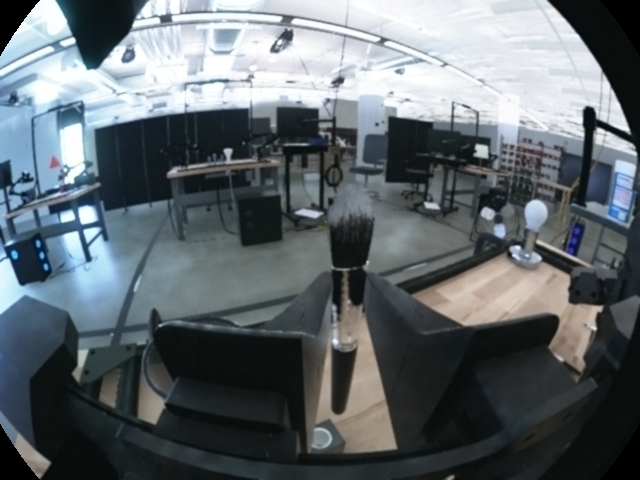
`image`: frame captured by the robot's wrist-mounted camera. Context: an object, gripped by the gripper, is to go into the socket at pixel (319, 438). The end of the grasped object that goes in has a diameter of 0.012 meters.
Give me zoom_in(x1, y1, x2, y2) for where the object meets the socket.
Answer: zoom_in(280, 370, 380, 470)
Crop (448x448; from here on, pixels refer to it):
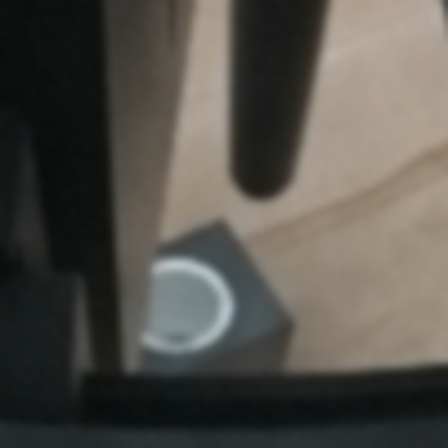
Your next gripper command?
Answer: Move the object 11 mm left and 17 mm toward the camera. Then guide it straight in.
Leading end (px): (260, 184)
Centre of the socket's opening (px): (176, 305)
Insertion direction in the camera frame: [-0.01, 0.92, 0.38]
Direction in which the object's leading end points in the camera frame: [0.00, 0.92, 0.39]
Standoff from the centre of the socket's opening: 13 mm
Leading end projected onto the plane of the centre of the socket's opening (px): (256, 220)
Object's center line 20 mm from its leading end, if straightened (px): (269, 120)
